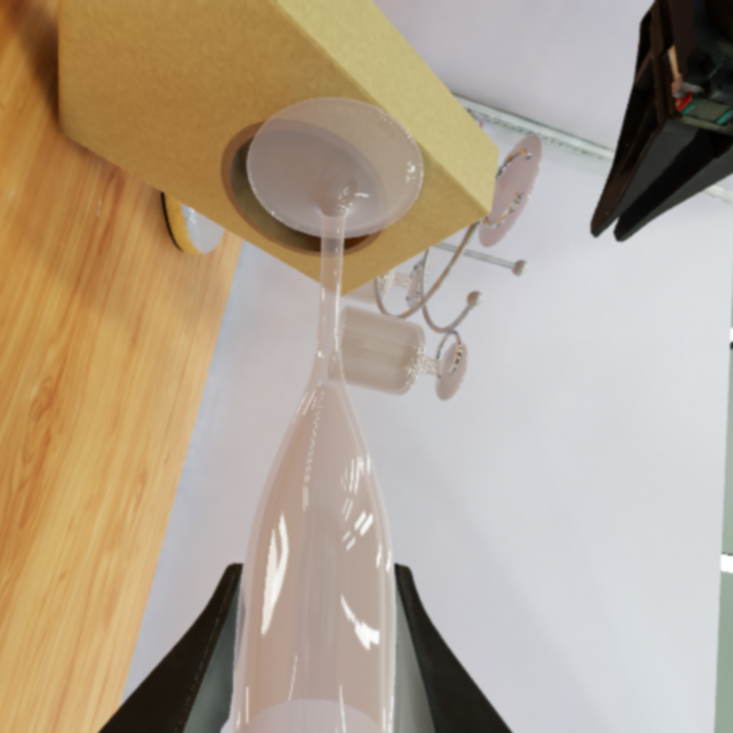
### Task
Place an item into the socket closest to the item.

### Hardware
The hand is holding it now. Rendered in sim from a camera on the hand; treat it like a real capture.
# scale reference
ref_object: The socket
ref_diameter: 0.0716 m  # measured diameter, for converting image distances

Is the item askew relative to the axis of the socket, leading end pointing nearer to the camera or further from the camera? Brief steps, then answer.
Leading end at [335, 179]
50 mm back along its center line: [330, 295]
If it were straight, that would be at [309, 288]
The difference has a component of 2.4 px further from the camera
At about 1.36 px/mm, that's 2.4 / 1.36 = 1.8 mm
Its tail end leans asin(1.8 / 50) = 2° that way, so its leading end points nearer to the camera
So: nearer
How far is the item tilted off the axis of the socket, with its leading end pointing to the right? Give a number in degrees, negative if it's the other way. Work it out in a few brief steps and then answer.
Leading end at [335, 179]
50 mm back along its center line: [330, 295]
If it were straight, that would be at [309, 288]
The difference has a component of 21.9 px to the right
At about 2.6 px/mm, that's 21.9 / 2.6 = 8.4 mm
Its tail end leans asin(8.4 / 50) = 10° that way, so its leading end points to the left
So: -10
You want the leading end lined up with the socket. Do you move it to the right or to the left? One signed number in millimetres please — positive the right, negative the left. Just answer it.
-10.3
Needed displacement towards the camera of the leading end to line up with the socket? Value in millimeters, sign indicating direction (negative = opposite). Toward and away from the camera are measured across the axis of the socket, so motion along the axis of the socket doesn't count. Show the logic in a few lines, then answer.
Leading end at [335, 179], socket at [305, 202]
Gap along the axis ≈ 9.6 mm
Pushed straight in, it lands at [339, 159]
Its miss has a component of 51.6 px nearer to the camera
Scale that way ≈ 1.77 px/mm
Offset = 51.6 / 1.77 = 29.2 mm
So: -29.2
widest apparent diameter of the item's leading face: 176 px
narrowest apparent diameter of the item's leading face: 137 px
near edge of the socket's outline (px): [318, 136]
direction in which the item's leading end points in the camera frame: [0.04, -0.99, 0.12]
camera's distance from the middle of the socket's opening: 21.8 cm
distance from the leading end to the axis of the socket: 31.0 mm
